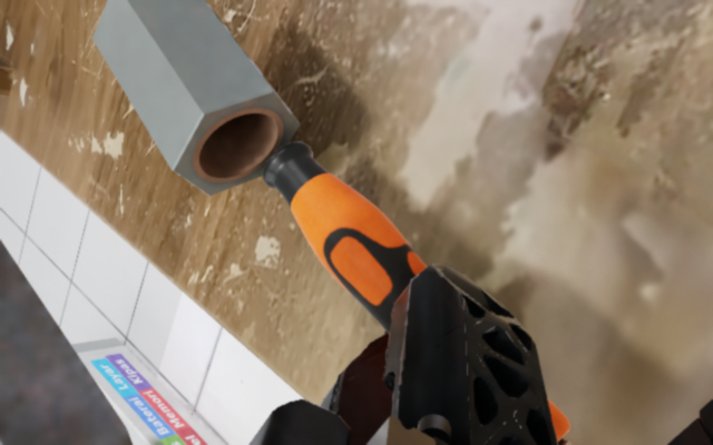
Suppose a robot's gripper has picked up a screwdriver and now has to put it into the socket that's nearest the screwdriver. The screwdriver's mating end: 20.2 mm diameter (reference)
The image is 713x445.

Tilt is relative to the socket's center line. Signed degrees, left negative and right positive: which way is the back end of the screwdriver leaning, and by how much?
+5.1°

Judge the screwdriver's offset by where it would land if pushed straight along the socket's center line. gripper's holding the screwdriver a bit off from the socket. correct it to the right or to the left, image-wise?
to the left

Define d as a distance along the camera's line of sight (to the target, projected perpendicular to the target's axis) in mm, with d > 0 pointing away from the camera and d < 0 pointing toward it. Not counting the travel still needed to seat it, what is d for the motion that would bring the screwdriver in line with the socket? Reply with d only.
-12.1
